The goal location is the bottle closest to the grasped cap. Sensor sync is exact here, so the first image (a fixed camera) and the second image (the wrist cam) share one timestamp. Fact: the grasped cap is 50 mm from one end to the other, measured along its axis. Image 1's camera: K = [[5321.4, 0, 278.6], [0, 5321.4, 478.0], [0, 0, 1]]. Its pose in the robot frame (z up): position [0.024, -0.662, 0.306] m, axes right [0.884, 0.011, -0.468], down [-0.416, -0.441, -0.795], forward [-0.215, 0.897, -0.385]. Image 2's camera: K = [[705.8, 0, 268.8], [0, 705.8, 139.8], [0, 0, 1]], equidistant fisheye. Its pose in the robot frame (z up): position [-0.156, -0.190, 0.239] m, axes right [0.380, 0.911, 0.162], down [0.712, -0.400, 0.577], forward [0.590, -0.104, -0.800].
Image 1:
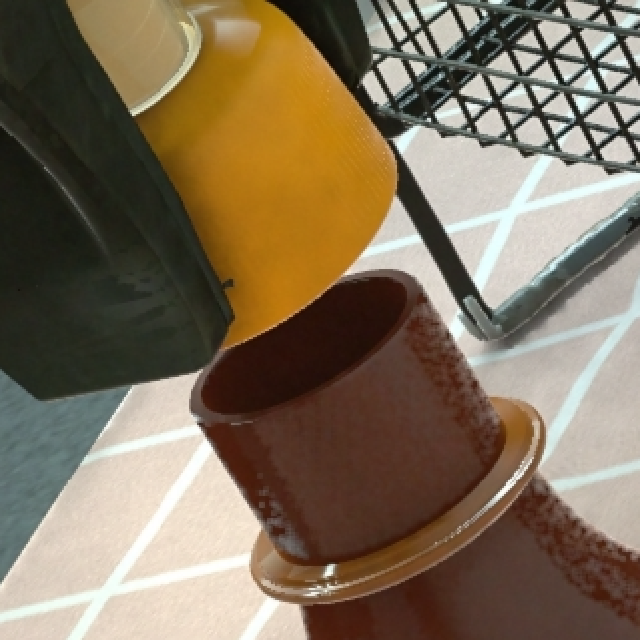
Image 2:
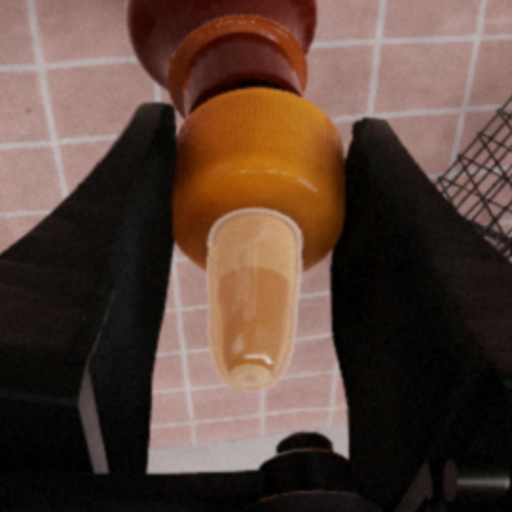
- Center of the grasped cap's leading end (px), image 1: (247,245)
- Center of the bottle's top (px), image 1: (304,344)
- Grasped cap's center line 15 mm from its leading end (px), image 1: (168,126)
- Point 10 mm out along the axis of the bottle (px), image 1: (253,258)
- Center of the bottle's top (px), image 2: (248,124)
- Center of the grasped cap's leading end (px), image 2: (258,156)
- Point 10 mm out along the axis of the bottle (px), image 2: (255,154)
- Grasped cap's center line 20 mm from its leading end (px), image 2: (257,233)
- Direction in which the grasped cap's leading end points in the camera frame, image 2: [-0.01, -0.62, 0.78]
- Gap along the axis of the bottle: 11 mm
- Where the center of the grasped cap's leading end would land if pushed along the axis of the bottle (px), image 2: (250,123)
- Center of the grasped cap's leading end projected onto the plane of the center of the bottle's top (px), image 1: (303,342)
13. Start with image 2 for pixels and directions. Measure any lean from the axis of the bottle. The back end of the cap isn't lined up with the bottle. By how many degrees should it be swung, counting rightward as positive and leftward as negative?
+9°
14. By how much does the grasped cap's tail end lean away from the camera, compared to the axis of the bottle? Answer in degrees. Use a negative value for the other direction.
1
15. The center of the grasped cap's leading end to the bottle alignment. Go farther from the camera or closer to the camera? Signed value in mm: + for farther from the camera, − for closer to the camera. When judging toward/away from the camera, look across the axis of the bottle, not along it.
0
